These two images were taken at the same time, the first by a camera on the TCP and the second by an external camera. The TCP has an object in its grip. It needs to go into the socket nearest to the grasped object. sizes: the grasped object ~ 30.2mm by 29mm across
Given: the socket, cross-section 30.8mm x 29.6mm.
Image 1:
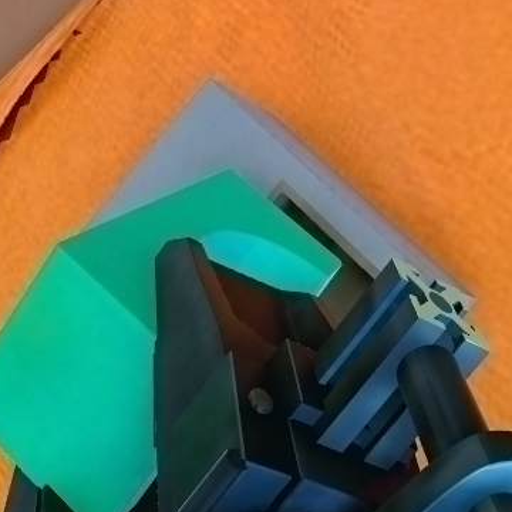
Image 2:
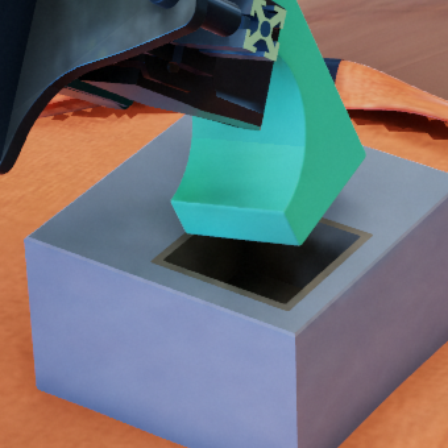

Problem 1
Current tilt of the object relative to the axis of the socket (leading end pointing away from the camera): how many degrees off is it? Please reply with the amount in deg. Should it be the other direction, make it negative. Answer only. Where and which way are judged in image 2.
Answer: 4
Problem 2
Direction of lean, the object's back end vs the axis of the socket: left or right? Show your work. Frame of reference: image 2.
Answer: Leading end at [277, 195]
10 mm back along its center line: [260, 160]
If it were straight, that would be at [276, 155]
The difference has a component of 16.4 px left
At about 4.79 px/mm, that's 16.4 / 4.79 = 3.4 mm
Its back end leans asin(3.4 / 10) = 20° that way, so its leading end points right
Answer: left
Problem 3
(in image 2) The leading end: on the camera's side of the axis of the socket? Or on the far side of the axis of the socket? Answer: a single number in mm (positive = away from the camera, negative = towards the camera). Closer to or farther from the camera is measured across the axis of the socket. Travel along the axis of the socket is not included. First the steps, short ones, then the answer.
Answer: Image 2: leading end at [277, 195], socket at [262, 248]
Image 1: leading end at [244, 271], socket at [282, 296]
Let g be the gap along the axis, d the offset away from image 2's camera, and s the offset to the right in image 2
s ≈ 3.4 mm
In image 2 it looks 11.0 mm out along the axis: 0.83 g + 0.56 d = 11.0
In image 1 it looks 8.2 mm out along the axis: 0.38 g + 0.93 d = 8.2
Solving: g = 10.1 mm, d = 4.7 mm
Answer: 4.7
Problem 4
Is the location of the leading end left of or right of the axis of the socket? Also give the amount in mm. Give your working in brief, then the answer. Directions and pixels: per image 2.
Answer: Leading end at [277, 195], socket at [262, 248]
Gap along the axis ≈ 10.0 mm
Pushed straight in, it lands at [278, 235]
Its miss has a component of 16.1 px right
Scale that way ≈ 4.72 px/mm
Offset = 16.1 / 4.72 = 3.4 mm
Answer: right, 3.4 mm
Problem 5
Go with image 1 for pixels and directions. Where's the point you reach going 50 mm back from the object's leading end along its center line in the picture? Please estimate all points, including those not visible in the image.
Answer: [112, 367]
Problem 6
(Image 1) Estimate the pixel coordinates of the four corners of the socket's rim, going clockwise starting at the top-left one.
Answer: [282, 191], [383, 288], [283, 409], [189, 303]
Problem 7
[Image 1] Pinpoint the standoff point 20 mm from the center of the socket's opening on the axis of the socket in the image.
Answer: [242, 289]
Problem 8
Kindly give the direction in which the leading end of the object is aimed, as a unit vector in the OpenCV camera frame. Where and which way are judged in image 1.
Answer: [0.34, -0.03, 0.94]
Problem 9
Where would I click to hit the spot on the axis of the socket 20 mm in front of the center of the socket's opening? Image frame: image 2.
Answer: [260, 168]
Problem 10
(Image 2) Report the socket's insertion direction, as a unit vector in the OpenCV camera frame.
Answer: [0.01, 0.84, 0.54]
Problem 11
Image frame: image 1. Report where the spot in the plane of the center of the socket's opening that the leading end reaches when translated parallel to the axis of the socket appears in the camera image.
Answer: [264, 275]
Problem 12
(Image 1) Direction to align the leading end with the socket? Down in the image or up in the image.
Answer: down
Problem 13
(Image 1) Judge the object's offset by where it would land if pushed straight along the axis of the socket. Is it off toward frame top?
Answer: Yes
